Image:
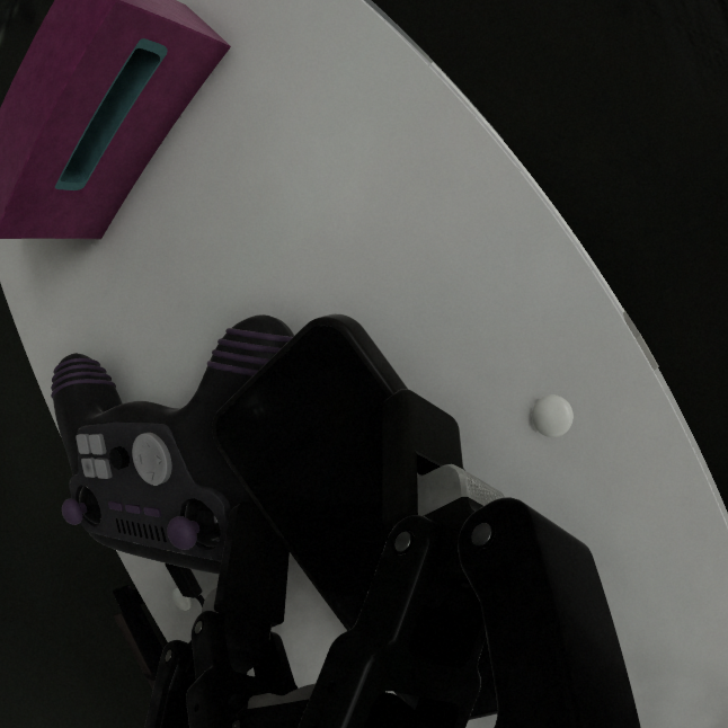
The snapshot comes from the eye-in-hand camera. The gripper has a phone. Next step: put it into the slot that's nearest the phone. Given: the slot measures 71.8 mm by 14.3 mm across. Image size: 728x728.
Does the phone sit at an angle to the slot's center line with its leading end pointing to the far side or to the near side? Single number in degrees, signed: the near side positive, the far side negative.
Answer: 5
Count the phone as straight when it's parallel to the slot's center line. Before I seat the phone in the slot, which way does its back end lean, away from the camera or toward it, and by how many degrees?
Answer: Away from the camera, by 5 degrees.
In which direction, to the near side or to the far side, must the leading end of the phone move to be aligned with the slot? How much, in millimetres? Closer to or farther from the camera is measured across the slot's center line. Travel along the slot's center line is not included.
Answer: far side, 8.0 mm
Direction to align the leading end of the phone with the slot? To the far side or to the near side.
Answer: far side
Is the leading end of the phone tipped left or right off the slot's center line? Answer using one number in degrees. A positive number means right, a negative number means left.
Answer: -1
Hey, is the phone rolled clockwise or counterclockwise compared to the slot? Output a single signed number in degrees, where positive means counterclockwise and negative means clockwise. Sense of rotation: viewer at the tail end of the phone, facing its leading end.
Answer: 4
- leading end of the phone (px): (265, 368)
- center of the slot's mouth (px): (107, 119)
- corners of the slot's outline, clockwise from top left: (137, 47), (163, 56), (84, 183), (59, 181)
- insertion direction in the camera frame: [-0.55, -0.81, 0.20]
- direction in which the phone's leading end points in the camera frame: [-0.57, -0.81, 0.11]
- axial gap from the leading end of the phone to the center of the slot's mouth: 136.2 mm
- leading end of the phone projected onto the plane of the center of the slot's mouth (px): (94, 112)
